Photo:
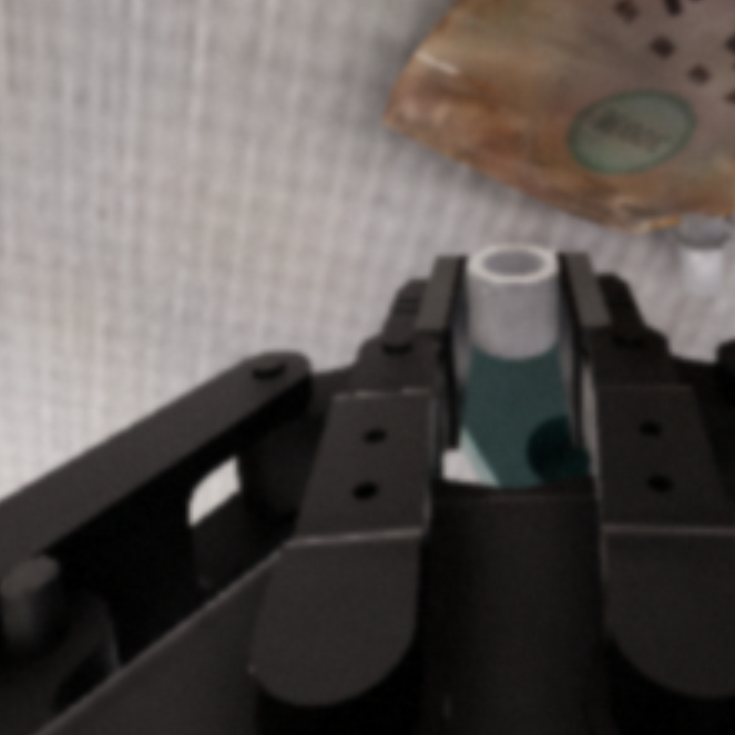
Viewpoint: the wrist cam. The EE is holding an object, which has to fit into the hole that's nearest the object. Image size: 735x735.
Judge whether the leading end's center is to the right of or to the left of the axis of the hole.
Left
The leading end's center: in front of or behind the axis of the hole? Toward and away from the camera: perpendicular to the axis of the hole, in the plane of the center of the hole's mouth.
In front
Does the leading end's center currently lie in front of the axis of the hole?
Yes
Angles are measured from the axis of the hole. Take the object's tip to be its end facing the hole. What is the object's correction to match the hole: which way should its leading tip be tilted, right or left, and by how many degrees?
Right, 8 degrees
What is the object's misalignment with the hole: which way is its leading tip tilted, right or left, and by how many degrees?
Left, 8 degrees
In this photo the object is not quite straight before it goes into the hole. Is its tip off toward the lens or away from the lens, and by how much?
Toward the lens, 14°
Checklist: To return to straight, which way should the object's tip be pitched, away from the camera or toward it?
The tip should be pitched 14° away from the camera.
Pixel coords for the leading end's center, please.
[513, 336]
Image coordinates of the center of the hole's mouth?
[567, 449]
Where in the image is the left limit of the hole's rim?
[526, 455]
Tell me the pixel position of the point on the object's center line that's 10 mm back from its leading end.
[513, 292]
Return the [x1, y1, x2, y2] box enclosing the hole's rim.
[526, 415, 609, 487]
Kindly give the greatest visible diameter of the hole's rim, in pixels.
83
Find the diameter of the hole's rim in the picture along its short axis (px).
71
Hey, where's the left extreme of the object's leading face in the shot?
[469, 337]
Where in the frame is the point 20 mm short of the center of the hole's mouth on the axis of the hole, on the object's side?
[559, 390]
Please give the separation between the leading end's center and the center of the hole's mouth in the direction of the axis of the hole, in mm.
42
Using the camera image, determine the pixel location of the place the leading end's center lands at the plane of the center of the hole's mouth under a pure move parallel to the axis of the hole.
[535, 468]
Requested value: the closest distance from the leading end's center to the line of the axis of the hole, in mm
9
